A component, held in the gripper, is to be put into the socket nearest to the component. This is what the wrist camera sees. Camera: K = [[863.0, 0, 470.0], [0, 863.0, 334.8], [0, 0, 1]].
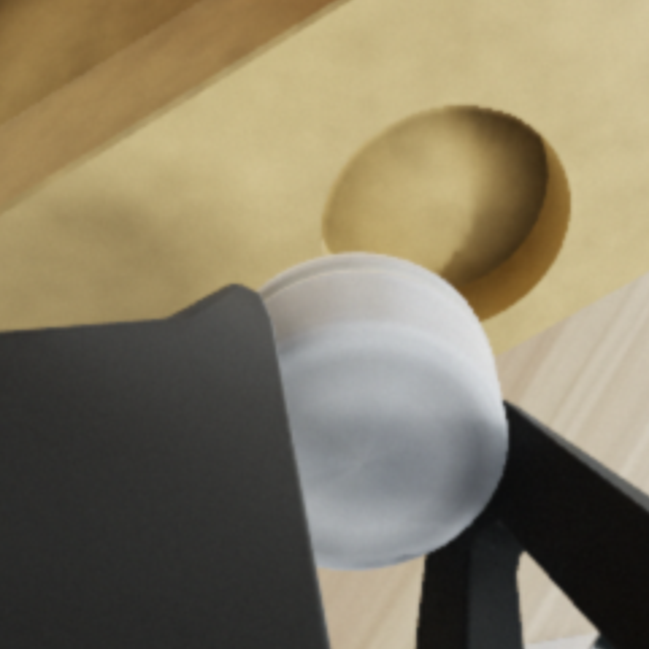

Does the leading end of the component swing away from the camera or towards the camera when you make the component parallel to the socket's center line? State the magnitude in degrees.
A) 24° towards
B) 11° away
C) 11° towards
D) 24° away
C
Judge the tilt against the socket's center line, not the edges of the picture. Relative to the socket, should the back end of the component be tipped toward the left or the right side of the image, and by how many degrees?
Toward the right side, 3 degrees
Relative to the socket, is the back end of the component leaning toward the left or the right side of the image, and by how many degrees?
Toward the left side, 3 degrees
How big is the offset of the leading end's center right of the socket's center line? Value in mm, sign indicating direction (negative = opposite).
-17
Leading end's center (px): [357, 377]
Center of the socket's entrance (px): [449, 228]
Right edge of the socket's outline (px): [569, 187]
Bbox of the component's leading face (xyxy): [217, 252, 489, 487]
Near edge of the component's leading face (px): [310, 258]
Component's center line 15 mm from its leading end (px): [362, 455]
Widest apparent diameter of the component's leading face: 273 px
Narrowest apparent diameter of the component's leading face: 234 px
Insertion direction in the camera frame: [-0.25, -0.59, 0.77]
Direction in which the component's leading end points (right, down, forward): [-0.15, -0.45, 0.88]
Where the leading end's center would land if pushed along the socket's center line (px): [330, 267]
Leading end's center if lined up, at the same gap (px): [497, 330]
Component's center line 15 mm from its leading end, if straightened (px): [380, 474]
